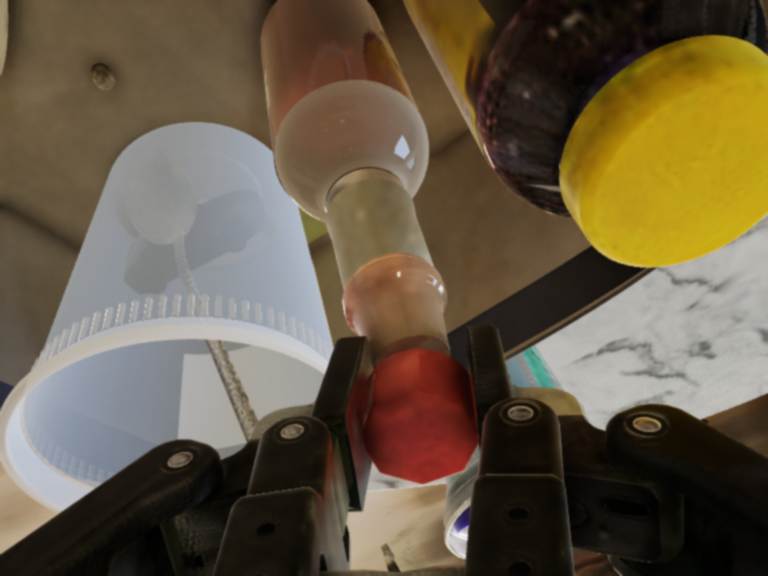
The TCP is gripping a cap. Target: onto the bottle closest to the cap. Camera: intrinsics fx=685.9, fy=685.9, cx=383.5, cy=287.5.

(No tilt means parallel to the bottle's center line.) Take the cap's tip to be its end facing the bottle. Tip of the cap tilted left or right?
Right
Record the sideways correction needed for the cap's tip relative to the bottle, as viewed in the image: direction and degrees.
Left, 10°
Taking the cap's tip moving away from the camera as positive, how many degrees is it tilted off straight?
16°
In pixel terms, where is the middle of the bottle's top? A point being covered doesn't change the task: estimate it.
(412, 362)
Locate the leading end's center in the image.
(419, 394)
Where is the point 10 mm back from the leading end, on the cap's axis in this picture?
(419, 425)
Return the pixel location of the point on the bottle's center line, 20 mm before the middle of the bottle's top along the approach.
(432, 434)
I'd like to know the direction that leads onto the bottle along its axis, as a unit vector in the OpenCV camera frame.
[-0.18, -0.68, 0.71]
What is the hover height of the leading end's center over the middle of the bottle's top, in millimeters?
9.6 mm
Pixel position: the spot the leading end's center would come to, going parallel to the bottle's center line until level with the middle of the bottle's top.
(410, 361)
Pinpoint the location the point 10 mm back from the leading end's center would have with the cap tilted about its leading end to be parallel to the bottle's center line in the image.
(430, 432)
